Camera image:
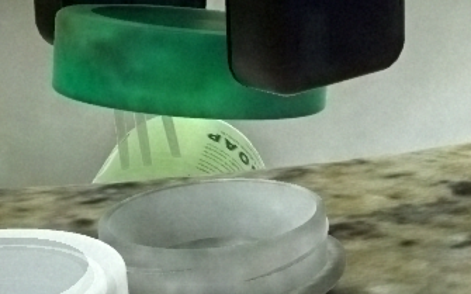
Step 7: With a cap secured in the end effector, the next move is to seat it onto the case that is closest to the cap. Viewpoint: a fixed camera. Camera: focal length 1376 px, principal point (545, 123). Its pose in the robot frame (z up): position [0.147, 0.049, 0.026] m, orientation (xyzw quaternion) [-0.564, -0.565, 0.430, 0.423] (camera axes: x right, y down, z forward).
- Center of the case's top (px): (213, 212)
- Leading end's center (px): (192, 96)
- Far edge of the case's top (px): (210, 178)
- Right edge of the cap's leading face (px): (325, 106)
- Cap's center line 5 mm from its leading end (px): (195, 54)
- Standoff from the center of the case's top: 15.0 mm
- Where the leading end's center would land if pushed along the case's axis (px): (201, 218)
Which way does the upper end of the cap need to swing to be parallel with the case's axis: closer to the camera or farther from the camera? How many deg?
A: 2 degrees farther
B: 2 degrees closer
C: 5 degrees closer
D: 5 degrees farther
C
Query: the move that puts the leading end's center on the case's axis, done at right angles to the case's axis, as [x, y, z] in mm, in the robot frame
[-2.3, 0.8, 0.0]
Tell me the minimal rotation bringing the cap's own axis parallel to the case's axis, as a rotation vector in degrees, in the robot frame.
[7, 7, 0]
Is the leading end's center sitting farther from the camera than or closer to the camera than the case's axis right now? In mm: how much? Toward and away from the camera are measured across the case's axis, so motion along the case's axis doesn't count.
2.0 mm closer
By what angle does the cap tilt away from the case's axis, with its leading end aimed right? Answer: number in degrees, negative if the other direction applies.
-9
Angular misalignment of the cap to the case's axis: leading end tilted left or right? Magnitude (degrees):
9 degrees left
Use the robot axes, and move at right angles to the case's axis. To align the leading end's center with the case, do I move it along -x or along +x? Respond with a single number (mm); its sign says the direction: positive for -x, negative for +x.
2.3
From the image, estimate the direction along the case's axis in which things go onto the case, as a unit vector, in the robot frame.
[0.00, 0.00, -1.00]
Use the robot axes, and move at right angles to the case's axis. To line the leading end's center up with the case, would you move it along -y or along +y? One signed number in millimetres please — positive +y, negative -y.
0.8
